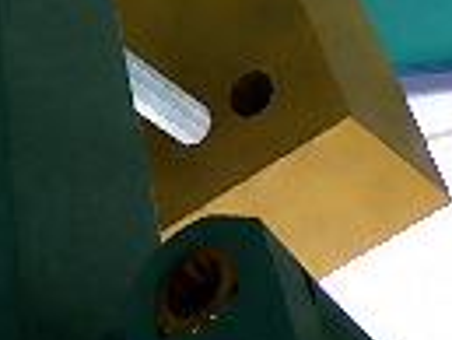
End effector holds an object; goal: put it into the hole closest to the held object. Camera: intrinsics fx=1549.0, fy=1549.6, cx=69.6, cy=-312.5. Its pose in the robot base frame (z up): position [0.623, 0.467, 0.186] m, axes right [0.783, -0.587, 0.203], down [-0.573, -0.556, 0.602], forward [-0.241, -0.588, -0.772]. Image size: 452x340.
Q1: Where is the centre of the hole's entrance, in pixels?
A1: (251, 93)
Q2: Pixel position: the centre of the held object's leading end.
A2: (197, 127)
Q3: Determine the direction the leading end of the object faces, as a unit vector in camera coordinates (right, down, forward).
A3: [0.58, 0.55, 0.61]
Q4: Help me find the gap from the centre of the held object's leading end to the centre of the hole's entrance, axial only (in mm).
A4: 0.8
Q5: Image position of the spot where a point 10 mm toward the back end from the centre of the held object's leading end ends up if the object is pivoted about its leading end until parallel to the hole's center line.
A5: (154, 96)
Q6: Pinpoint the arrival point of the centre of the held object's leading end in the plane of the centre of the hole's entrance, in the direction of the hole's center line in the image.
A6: (200, 129)
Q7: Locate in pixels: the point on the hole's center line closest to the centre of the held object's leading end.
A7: (247, 91)
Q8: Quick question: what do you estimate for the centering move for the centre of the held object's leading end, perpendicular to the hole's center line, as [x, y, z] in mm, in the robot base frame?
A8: [8.4, 0.0, -0.5]
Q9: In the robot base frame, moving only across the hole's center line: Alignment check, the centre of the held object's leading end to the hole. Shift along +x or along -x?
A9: +x
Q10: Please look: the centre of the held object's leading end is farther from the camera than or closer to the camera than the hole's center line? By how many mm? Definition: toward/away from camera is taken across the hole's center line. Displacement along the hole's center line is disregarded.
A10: 3.6 mm farther
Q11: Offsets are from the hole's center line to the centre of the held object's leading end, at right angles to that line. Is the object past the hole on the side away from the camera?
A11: Yes
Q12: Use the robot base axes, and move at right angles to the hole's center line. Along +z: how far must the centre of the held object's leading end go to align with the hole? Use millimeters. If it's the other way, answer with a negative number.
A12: -0.5
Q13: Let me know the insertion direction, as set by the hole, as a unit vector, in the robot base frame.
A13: [0.00, -1.00, 0.00]
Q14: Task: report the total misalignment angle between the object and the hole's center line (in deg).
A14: 1
